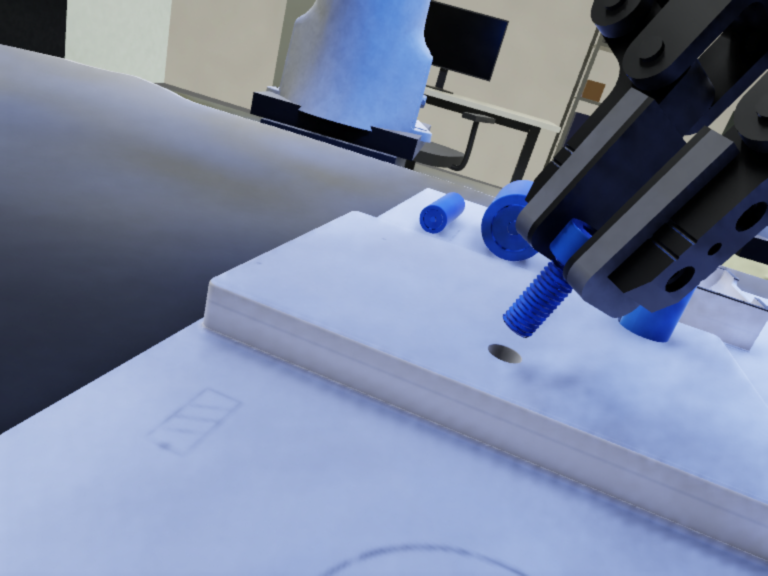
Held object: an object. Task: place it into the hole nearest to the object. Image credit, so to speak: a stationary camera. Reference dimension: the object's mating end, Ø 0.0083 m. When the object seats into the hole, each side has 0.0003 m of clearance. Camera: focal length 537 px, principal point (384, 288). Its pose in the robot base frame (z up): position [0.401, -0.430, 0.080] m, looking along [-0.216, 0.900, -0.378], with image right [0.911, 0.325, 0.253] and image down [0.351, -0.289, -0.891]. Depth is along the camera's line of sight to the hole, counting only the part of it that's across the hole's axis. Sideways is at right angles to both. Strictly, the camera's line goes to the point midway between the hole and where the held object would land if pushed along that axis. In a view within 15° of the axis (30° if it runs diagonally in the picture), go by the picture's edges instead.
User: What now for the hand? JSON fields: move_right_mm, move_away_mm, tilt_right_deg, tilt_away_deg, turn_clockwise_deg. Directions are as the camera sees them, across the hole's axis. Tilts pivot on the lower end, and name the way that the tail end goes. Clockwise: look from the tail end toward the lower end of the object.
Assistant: {"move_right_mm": 0.0, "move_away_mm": 6.2, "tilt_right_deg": -18, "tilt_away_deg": 2, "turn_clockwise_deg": 0}
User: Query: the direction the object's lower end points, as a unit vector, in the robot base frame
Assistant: [-0.31, 0.04, -0.95]
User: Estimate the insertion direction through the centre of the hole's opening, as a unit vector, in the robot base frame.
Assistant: [0.00, 0.00, -1.00]
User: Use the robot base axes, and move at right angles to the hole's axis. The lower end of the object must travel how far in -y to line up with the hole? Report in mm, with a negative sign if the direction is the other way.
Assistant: -6
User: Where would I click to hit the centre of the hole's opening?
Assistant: (504, 353)
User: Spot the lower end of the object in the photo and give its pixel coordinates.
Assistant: (515, 326)
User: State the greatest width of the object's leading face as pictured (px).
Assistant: 36 px
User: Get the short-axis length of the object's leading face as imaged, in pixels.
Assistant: 13 px
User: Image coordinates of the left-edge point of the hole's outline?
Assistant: (488, 346)
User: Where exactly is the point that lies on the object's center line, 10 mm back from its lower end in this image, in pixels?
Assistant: (542, 296)
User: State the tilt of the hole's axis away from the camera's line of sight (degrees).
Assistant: 65°
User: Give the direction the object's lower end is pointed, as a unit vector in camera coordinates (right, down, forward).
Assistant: [-0.51, 0.73, 0.46]
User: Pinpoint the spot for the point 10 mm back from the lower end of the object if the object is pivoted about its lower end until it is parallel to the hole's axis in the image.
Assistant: (530, 289)
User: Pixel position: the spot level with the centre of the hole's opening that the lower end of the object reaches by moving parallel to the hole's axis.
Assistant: (501, 362)
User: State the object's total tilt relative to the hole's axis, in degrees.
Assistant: 18°
